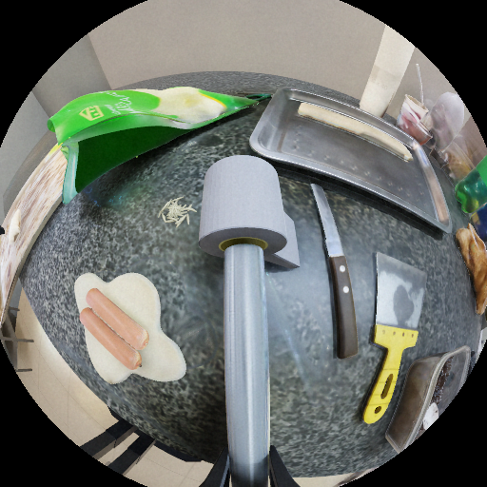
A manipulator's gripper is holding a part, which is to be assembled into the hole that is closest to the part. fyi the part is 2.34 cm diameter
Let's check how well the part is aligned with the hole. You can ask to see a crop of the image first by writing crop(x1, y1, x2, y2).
crop(130, 180, 370, 420)
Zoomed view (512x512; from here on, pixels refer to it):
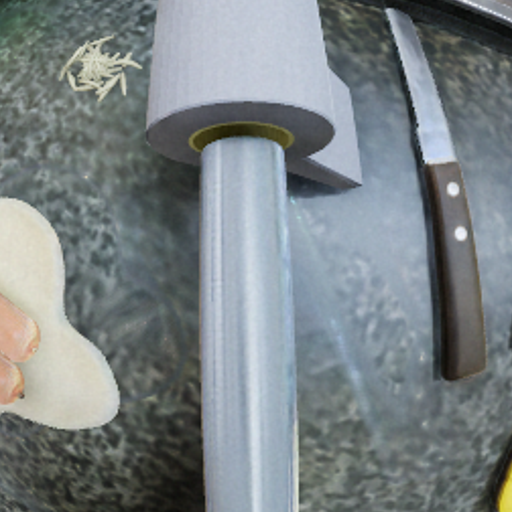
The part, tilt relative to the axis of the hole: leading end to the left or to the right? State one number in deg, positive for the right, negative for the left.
0
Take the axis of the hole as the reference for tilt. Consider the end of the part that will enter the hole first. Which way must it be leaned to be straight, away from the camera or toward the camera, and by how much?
Toward the camera, 5°
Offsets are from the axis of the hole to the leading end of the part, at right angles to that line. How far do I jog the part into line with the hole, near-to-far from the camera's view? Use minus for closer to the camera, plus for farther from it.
+3.5 mm
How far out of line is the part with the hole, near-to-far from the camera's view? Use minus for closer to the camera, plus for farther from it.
-3.5 mm
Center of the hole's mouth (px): [241, 142]
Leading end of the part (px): [242, 153]
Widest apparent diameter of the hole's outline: 96 px
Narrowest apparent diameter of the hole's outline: 33 px
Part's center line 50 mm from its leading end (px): [247, 336]
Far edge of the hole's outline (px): [241, 157]
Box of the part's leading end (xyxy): [201, 135, 283, 168]
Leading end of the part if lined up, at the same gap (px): [241, 157]
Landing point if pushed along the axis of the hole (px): [241, 138]
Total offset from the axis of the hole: 3.5 mm
